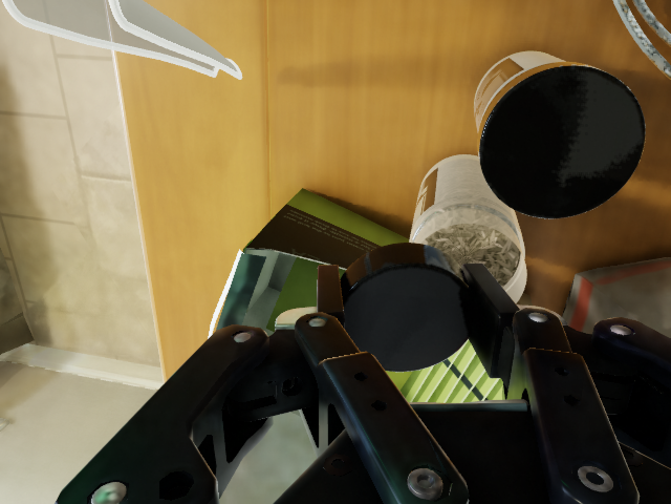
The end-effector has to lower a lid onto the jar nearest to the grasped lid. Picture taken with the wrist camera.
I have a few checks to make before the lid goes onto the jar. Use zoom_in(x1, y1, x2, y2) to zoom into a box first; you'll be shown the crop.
zoom_in(200, 40, 590, 430)
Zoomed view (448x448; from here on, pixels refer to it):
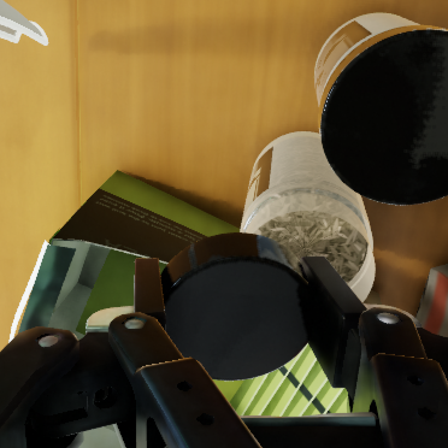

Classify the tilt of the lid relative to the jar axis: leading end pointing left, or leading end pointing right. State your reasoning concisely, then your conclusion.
Leading end at x=230, y=296
10 mm back along its center line: x=235, y=318
If it were straight, that would be at x=227, y=314
The difference has a component of 8.2 px right
At about 3.59 px/mm, that's 8.2 / 3.59 = 2.3 mm
Its rear end leans asin(2.3 / 10) = 13° that way, so its leading end points left
Answer: left

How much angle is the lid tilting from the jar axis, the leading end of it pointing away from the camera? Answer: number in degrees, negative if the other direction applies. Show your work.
If it were straight, the lid would be seen about 31° from end-on
It's seen about 39° from end-on
Its rear end leans 39 - 31 = 8° farther from the camera, so its leading end points closer to the camera
Answer: -8

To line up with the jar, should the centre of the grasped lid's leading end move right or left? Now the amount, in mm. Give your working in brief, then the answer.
Leading end at x=230, y=296, jar at x=304, y=250
Gap along the axis ≈ 24.0 mm
Pushed straight on, it lands at x=237, y=260
Its miss has a component of 65.7 px left
Scale that way ≈ 3.11 px/mm
Offset = 65.7 / 3.11 = 21.1 mm
Answer: right, 21.1 mm

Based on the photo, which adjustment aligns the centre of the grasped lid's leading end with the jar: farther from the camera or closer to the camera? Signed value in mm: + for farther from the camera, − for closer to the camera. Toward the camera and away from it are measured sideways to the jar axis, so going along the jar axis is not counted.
-5.4
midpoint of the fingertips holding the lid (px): x=226, y=285
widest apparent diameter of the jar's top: 134 px
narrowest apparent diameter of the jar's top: 116 px
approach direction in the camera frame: [0.21, -0.42, 0.88]
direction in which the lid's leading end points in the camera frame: [-0.02, -0.54, 0.84]
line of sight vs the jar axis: 26°
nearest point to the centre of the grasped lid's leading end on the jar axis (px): x=305, y=287
